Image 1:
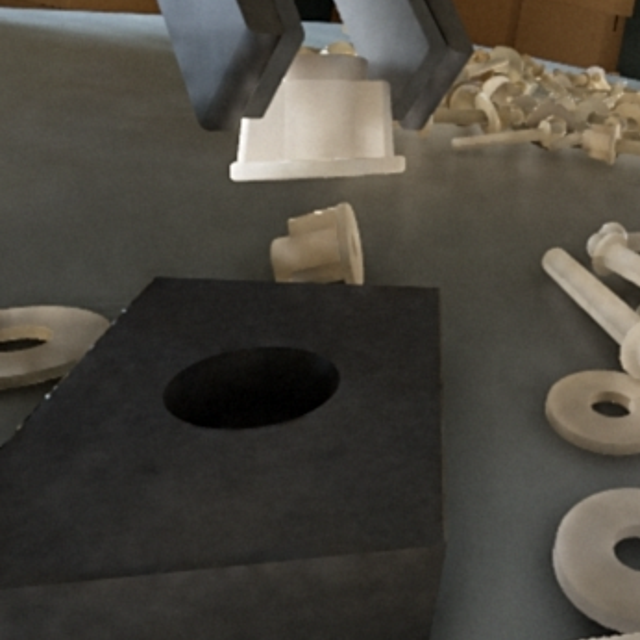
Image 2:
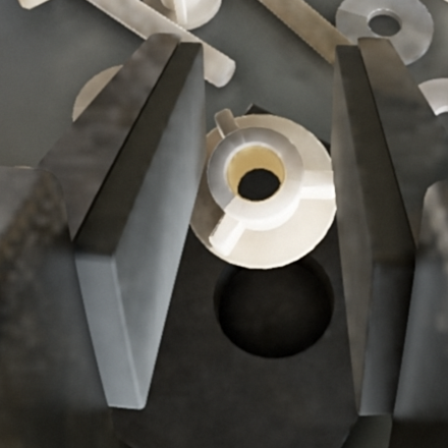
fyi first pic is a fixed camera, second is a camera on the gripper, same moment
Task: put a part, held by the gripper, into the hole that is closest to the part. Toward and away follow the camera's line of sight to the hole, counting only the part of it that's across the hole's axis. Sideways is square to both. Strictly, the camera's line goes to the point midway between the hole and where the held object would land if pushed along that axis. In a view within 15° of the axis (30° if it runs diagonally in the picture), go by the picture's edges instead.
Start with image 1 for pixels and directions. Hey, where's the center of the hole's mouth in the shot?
[256, 384]
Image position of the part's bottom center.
[322, 175]
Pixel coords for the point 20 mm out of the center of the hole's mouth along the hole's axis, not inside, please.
[276, 267]
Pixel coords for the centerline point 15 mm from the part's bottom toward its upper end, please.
[324, 80]
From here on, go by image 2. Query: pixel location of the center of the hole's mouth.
[273, 299]
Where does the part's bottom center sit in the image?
[260, 191]
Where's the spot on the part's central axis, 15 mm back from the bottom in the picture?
[256, 177]
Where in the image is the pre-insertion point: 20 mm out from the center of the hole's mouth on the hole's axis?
[270, 271]
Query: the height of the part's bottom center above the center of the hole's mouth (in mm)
37.8 mm
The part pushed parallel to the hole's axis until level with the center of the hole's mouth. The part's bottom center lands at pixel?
[267, 265]
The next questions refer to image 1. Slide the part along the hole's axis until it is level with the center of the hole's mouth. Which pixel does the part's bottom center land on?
[283, 403]
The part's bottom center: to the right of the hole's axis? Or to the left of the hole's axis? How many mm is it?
right, 4.3 mm
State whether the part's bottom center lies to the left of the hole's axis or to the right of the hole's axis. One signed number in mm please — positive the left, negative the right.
-4.3
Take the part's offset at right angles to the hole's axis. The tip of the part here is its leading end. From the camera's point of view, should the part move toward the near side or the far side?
Toward the far side.
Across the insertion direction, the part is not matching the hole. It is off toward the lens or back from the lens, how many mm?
Toward the lens, 6.2 mm.
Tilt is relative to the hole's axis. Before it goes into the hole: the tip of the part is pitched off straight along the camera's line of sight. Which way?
Toward the lens
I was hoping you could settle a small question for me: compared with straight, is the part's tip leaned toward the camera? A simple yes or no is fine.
Yes
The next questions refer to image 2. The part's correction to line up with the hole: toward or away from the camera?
Toward
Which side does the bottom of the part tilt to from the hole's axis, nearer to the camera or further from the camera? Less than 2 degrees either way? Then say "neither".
further
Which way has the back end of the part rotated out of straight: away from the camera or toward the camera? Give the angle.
Toward the camera, 17°
